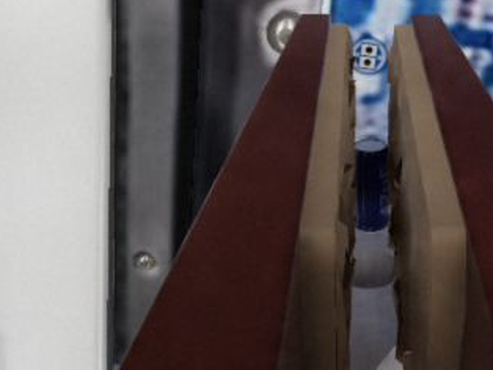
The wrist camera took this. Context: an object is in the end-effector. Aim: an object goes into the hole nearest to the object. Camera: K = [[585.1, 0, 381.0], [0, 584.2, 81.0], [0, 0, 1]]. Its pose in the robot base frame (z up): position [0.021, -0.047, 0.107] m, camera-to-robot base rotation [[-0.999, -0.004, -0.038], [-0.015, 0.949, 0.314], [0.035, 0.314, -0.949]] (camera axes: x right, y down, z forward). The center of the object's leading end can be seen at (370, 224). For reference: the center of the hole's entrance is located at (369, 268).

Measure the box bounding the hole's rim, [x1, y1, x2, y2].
[337, 249, 400, 288]

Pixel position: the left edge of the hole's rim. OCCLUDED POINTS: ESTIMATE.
(337, 268)

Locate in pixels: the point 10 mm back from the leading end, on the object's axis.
(370, 152)

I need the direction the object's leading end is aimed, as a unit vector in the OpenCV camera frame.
[0.00, 0.96, 0.28]

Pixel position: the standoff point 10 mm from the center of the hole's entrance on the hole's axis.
(369, 205)

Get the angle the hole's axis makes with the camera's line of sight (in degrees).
54.0

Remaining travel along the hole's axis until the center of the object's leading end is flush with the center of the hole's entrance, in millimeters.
10 mm

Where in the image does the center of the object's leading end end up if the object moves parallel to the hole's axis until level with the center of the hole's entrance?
(369, 287)

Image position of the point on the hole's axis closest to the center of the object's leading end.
(369, 207)

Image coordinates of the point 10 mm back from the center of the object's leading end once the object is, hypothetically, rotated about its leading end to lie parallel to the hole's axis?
(371, 153)

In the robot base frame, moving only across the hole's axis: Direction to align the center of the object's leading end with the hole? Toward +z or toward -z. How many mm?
4 mm -z

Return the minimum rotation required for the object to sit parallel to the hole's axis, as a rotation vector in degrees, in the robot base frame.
[-2, 0, -1]

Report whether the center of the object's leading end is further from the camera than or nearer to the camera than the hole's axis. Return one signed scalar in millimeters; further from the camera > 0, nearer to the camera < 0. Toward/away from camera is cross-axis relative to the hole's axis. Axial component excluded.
-4

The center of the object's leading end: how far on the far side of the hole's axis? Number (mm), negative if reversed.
-4

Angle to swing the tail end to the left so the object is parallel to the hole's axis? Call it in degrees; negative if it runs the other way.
-0.9
